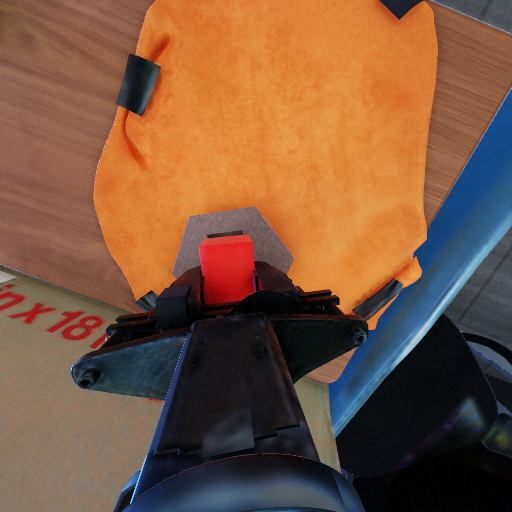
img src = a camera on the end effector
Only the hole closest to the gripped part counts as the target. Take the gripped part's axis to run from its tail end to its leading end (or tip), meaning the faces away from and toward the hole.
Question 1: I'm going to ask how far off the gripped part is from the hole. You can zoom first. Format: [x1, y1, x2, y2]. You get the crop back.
[170, 190, 330, 350]
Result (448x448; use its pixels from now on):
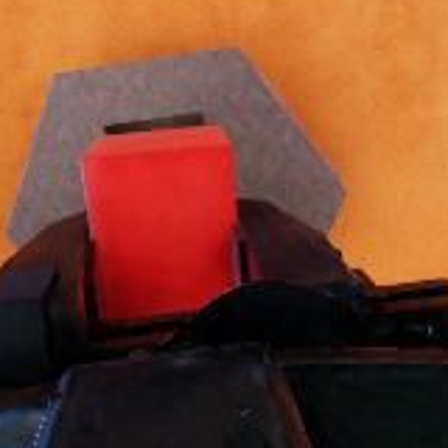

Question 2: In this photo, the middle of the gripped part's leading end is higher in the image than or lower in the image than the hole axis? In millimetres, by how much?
0 mm

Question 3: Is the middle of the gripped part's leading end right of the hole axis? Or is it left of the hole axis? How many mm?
right, 6 mm

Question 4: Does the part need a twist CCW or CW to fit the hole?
It needs a 4° twist CCW.

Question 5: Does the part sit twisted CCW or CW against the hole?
It sits twisted 4° CW.

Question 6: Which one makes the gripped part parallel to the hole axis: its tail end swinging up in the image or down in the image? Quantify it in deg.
0°

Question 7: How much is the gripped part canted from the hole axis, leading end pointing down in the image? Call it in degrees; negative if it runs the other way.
0

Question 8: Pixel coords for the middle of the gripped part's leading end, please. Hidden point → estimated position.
[172, 242]

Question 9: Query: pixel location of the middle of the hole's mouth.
[169, 215]

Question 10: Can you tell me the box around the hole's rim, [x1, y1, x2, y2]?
[103, 111, 232, 309]

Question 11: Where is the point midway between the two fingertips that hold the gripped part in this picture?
[171, 254]

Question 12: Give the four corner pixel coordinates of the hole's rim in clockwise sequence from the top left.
[103, 125], [202, 111], [232, 299], [140, 309]

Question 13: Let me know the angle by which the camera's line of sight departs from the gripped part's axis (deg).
20°

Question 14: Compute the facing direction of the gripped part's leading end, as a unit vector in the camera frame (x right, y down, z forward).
[-0.12, -0.23, 0.96]

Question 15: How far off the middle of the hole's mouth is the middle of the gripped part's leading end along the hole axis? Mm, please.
26 mm

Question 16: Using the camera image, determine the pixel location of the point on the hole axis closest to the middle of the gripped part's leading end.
[150, 244]

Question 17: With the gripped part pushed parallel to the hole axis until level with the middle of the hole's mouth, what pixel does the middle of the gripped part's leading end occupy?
[188, 214]
